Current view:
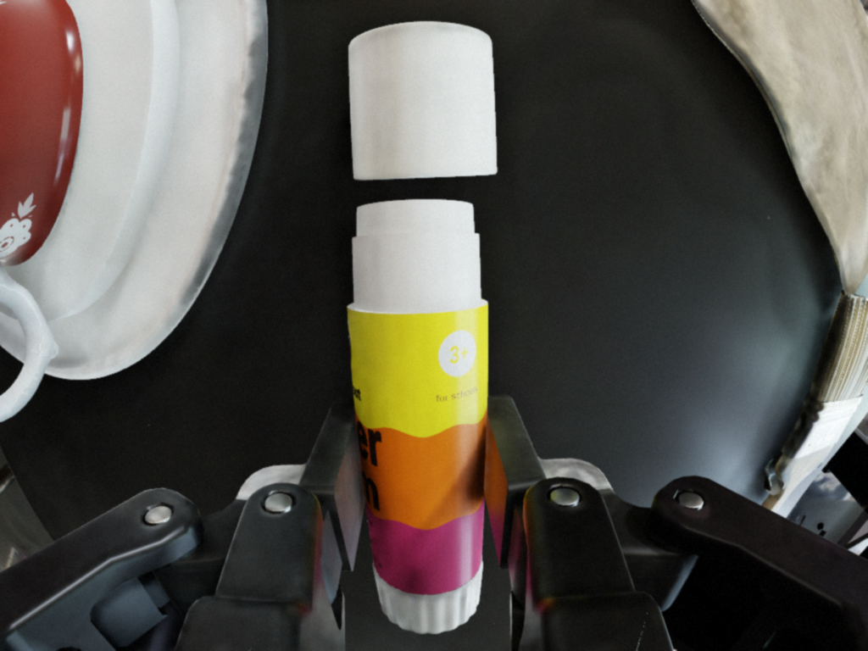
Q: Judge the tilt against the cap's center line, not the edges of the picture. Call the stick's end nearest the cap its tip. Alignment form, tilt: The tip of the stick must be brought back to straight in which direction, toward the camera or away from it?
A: The tip must be brought back 13° toward the camera.
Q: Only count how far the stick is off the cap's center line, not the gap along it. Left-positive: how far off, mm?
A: 2 mm
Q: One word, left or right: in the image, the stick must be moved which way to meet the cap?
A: right
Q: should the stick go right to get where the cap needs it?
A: yes
